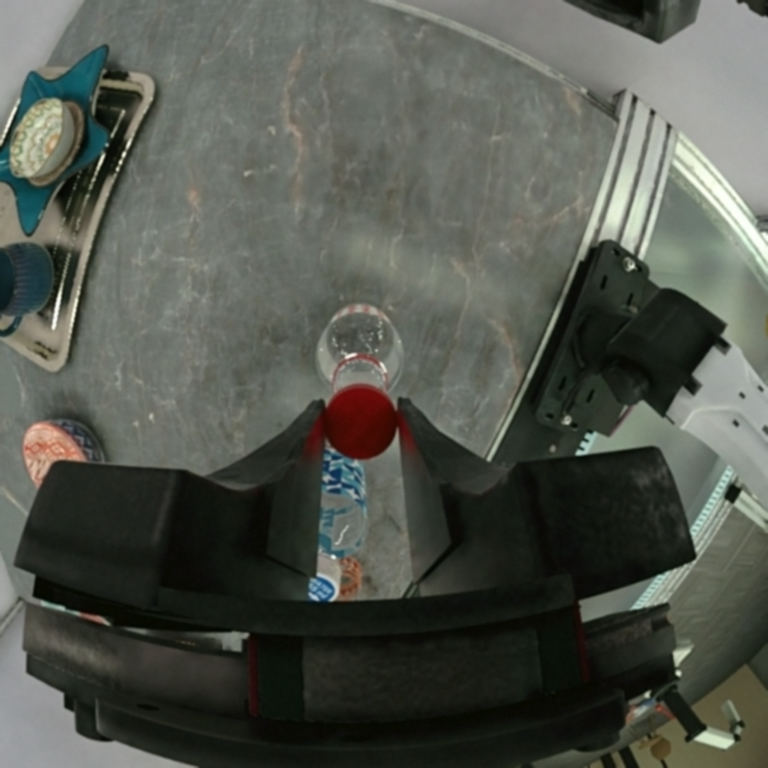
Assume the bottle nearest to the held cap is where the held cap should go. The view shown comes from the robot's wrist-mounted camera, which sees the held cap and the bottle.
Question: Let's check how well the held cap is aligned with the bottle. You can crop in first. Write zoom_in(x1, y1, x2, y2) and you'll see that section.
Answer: zoom_in(260, 330, 430, 500)
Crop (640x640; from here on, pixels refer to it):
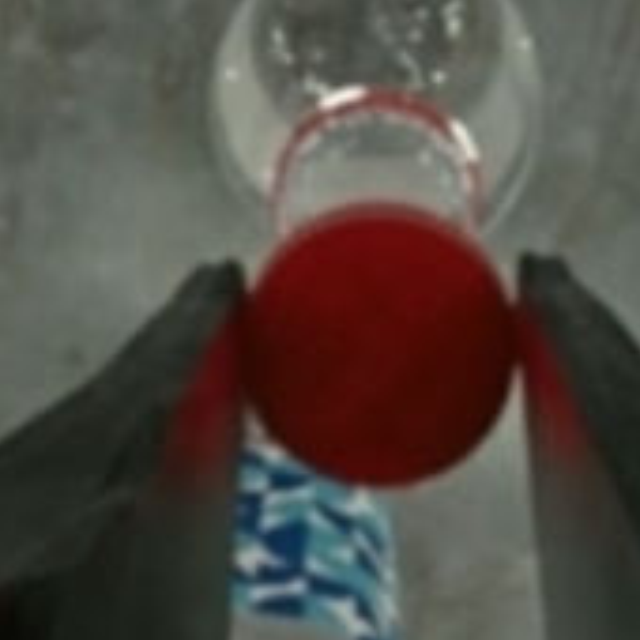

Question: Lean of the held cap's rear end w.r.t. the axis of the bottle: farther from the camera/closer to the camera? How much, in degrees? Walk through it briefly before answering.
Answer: Leading end at (378, 335)
10 mm back along its center line: (378, 357)
If it were straight, that would be at (378, 373)
The difference has a component of 15.6 px closer to the camera
At about 9.34 px/mm, that's 15.6 / 9.34 = 1.7 mm
Its rear end leans asin(1.7 / 10) = 10° that way, so its leading end points farther from the camera
Answer: closer, 10°

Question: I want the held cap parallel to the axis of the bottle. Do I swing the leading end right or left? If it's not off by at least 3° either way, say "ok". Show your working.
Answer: Leading end at (378, 335)
10 mm back along its center line: (378, 357)
If it were straight, that would be at (378, 373)
The difference has a component of 0.1 px left
At about 10.15 px/mm, that's 0.1 / 10.15 = 0.0 mm
Its rear end leans asin(0.0 / 10) = 0° that way
Answer: ok

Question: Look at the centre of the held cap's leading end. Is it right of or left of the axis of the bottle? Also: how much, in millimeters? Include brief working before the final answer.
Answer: Leading end at (378, 335), bottle at (376, 225)
Gap along the axis ≈ 33.9 mm
Pushed straight on, it lands at (377, 237)
Its miss has a component of 1.5 px right
Scale that way ≈ 7.83 px/mm
Offset = 1.5 / 7.83 = 0.2 mm
Answer: right, 0.2 mm

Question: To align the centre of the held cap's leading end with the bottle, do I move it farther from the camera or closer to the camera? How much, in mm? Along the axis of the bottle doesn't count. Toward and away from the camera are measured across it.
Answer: closer, 1.6 mm

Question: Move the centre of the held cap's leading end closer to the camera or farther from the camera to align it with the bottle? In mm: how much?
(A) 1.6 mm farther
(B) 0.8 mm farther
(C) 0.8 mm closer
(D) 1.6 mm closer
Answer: D
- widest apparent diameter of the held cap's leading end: 271 px
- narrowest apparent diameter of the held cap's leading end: 263 px
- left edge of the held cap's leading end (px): (243, 335)
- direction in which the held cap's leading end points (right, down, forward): [-0.06, -0.12, 0.99]
